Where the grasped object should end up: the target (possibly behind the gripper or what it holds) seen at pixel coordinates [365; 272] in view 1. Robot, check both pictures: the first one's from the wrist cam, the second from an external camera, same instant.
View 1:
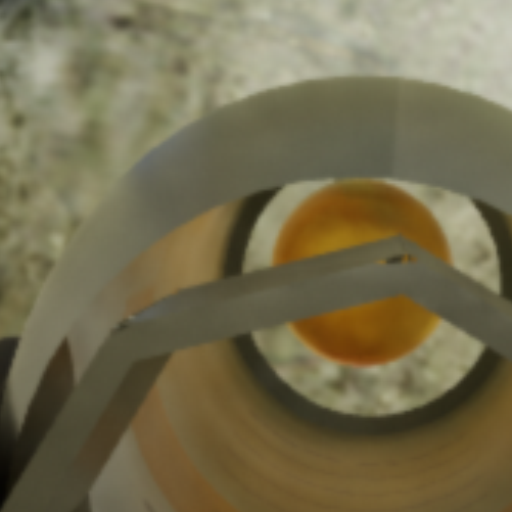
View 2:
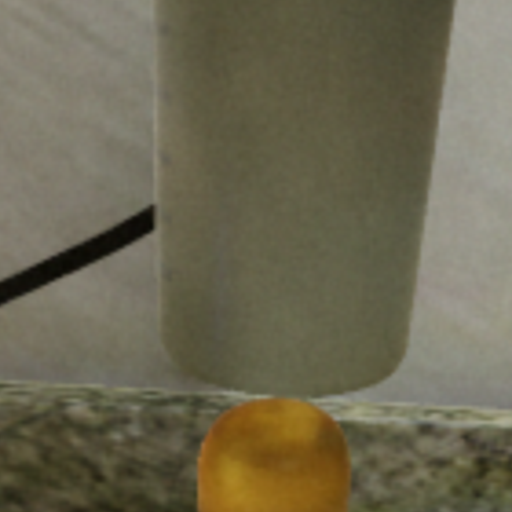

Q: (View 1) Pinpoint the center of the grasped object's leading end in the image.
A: (371, 282)
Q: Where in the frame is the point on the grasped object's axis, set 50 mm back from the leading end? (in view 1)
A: (369, 311)
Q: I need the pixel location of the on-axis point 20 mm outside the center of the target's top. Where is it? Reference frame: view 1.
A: (371, 279)
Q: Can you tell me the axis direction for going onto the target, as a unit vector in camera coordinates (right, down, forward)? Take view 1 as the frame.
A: [-0.03, 0.12, 0.99]
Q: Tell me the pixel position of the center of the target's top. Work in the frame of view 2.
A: (283, 419)
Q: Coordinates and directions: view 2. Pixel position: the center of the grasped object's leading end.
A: (285, 347)
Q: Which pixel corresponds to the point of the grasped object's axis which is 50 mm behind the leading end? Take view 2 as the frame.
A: (300, 104)
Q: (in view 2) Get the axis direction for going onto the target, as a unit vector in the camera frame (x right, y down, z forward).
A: [-0.13, 0.88, 0.46]
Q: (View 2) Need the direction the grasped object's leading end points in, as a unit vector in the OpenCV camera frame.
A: [-0.12, 0.90, 0.42]
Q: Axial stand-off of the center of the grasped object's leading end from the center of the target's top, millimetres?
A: 19 mm
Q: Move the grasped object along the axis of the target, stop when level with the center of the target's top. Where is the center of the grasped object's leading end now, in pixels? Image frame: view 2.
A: (280, 419)
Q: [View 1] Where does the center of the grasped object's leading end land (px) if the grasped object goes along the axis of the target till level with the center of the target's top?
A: (365, 275)
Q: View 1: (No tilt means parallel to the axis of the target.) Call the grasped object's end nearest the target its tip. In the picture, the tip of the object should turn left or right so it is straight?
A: left
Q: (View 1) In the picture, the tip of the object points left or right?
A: right
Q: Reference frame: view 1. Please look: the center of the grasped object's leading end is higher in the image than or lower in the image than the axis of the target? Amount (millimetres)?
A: lower, 1 mm
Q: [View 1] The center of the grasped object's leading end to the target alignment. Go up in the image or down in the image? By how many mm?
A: up, 1 mm
